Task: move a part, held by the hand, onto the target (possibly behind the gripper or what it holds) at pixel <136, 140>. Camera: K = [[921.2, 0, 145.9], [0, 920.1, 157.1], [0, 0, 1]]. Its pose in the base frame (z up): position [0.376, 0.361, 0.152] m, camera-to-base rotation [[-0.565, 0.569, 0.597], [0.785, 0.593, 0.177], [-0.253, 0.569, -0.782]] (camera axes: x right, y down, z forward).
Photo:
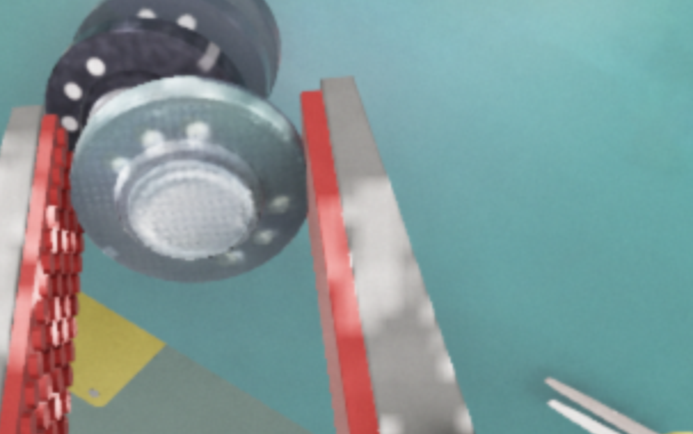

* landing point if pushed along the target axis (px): (203, 138)
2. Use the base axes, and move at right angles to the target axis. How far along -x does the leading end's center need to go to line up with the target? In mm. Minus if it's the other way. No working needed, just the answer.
-8.5
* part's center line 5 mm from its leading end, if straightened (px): (182, 195)
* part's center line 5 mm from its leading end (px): (189, 195)
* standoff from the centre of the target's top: 10.4 mm
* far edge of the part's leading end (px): (154, 257)
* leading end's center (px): (189, 175)
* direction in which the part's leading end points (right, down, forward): [0.06, -0.59, 0.80]
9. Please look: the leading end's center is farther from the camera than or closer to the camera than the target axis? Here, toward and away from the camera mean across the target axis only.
closer
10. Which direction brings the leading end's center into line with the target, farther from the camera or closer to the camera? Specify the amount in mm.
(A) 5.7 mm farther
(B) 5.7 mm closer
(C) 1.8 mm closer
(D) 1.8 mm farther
A
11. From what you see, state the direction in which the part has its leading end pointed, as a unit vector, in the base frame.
[0.11, -0.16, -0.98]
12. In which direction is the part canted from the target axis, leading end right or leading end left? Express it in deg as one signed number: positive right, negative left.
-11
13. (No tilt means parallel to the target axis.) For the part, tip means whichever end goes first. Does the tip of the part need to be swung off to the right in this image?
Yes.
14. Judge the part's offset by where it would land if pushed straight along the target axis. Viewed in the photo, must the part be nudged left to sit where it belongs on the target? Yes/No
Yes
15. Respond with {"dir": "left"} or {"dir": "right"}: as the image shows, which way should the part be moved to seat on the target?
{"dir": "left"}
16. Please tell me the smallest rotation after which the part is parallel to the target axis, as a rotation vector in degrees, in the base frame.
[9, 6, 0]
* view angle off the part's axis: 38°
